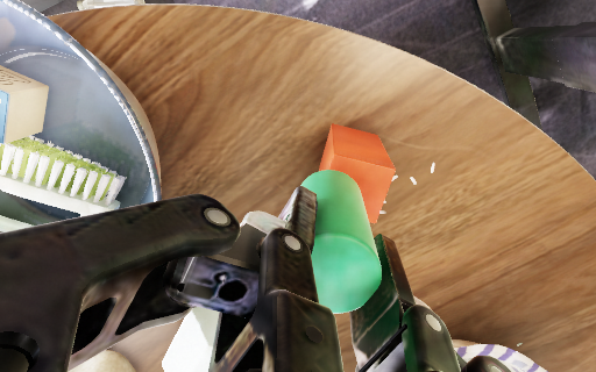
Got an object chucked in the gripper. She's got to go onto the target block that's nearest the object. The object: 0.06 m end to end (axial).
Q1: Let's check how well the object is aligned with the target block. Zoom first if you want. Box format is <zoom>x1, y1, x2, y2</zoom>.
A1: <zoom>210, 100, 440, 330</zoom>
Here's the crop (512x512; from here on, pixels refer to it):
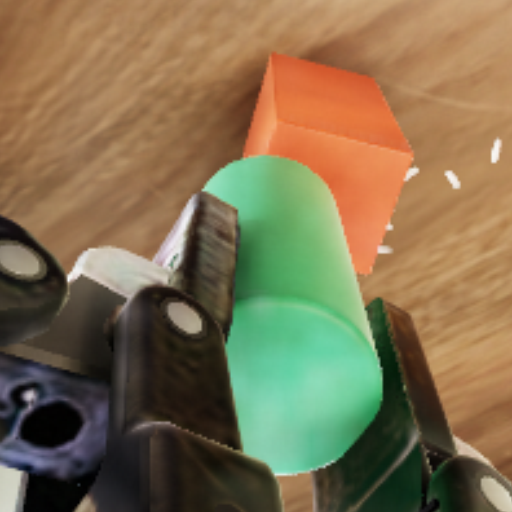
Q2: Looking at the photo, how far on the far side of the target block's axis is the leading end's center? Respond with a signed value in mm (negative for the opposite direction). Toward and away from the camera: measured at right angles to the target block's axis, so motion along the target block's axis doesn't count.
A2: 1
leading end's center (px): (266, 220)
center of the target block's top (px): (324, 200)
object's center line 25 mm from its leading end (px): (268, 277)
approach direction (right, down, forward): [0.07, -0.38, 0.92]
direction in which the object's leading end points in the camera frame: [0.07, -0.37, 0.93]
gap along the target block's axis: 5 mm
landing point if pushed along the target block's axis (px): (265, 211)
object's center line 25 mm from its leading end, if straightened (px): (267, 279)
